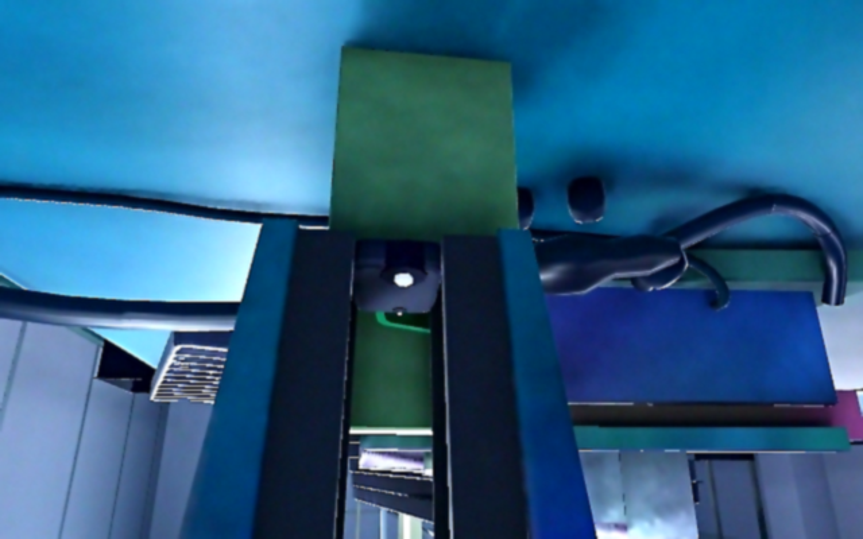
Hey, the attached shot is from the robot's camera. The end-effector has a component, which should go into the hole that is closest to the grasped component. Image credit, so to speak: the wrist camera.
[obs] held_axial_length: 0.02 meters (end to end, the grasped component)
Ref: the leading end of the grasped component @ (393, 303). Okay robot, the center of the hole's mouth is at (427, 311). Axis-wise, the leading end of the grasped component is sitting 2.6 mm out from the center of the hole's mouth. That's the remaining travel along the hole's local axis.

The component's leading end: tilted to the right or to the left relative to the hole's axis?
Right
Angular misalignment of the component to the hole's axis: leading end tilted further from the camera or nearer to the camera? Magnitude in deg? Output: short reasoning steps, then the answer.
Leading end at (393, 303)
10 mm back along its center line: (396, 279)
If it were straight, that would be at (397, 286)
The difference has a component of 6.2 px further from the camera
At about 6.41 px/mm, that's 6.2 / 6.41 = 1.0 mm
Its back end leans asin(1.0 / 10) = 6° that way, so its leading end points nearer to the camera
Answer: Nearer, 6°
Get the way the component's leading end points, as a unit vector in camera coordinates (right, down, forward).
[-0.10, 0.42, 0.90]
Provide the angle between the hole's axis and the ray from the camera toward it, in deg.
16°
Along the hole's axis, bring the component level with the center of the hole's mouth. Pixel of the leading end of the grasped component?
(392, 307)
